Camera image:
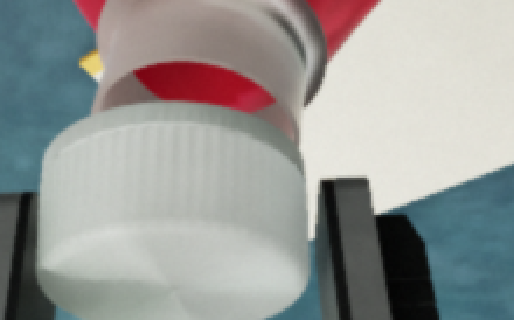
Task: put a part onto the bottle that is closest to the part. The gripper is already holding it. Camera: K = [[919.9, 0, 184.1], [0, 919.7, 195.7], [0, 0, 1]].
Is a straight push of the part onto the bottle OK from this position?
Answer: Not yet. Tilt the part's rear end 10 degrees left and 10 degrees toward the camera, pivoting on its leading end. Shift the part 2 mm right. Then slide it straight on.

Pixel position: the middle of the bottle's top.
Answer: (194, 137)

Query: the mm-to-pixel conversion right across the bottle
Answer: 6.2

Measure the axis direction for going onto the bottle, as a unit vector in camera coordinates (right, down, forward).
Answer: [0.14, -0.76, 0.63]

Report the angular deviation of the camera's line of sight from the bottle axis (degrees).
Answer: 47

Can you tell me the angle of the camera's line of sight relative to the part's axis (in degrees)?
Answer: 60

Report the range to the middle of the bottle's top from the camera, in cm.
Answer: 15.0 cm

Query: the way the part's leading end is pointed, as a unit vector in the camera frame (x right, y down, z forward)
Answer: [-0.01, -0.88, 0.48]

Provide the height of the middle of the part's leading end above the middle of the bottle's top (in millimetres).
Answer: 9

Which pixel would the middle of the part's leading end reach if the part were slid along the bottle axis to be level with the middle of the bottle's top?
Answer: (182, 133)
